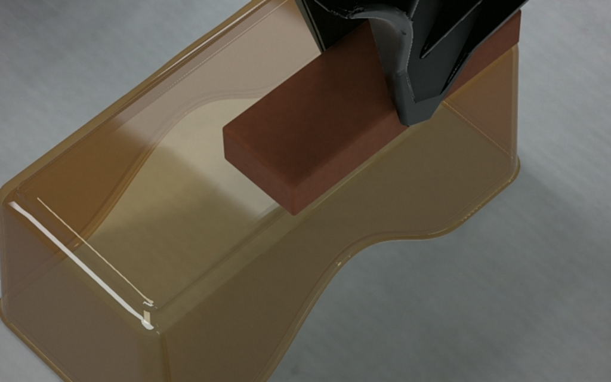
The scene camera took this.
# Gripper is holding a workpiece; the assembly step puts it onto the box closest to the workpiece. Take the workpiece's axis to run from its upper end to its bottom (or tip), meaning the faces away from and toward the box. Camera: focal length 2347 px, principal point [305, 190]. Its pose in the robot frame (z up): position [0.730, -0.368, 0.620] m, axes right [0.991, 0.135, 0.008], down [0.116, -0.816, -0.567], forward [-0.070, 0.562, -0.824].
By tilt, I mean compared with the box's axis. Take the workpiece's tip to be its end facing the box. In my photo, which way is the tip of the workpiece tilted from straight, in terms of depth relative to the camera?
Toward the camera
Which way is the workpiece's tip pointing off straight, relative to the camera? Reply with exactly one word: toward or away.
toward
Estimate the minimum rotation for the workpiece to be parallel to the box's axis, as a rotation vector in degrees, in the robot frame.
[2, 2, 0]
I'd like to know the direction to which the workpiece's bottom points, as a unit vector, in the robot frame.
[0.03, -0.03, -1.00]
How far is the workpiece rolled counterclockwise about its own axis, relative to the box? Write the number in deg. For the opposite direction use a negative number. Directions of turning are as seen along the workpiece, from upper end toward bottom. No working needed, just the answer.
-1
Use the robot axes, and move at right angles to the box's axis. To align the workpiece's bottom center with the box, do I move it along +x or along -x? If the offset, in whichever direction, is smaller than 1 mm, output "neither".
-x
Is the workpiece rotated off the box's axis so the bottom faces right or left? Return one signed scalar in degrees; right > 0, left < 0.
2
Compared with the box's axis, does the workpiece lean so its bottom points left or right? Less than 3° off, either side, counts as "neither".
neither
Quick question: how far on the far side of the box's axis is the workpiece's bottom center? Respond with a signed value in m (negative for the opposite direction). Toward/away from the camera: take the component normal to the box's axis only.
-0.0067
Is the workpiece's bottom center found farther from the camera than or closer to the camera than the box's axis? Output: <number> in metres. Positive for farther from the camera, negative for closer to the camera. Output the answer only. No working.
-0.0067
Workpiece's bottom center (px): [374, 99]
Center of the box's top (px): [263, 107]
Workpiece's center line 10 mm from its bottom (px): [374, 77]
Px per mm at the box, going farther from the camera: 2.8
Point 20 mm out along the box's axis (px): [263, 65]
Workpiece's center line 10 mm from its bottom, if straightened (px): [375, 78]
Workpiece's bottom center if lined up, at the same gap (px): [263, 78]
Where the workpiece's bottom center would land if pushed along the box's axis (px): [372, 128]
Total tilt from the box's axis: 3°
